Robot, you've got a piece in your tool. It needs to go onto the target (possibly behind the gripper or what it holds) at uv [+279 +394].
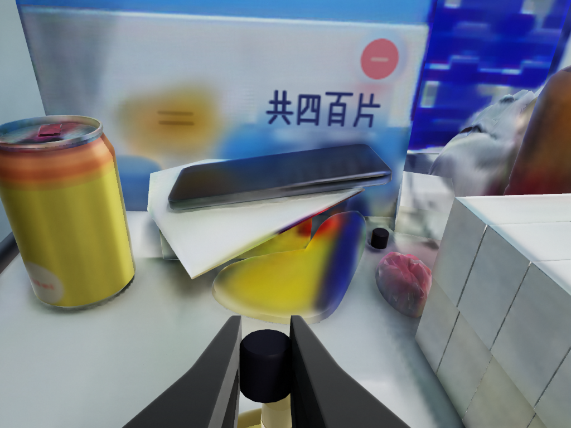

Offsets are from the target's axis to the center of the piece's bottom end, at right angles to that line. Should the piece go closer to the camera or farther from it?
Farther
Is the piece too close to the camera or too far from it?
Too close
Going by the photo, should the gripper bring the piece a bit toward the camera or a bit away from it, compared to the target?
A bit away from the camera, 9.2 mm.
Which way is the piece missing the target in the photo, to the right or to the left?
It's missing it to the left.
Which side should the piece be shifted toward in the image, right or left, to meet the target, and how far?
Right, 4.1 mm
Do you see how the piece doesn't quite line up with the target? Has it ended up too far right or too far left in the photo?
It's ended up too far left.
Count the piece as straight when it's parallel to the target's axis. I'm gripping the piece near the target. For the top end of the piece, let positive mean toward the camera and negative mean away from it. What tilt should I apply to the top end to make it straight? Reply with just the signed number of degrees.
16
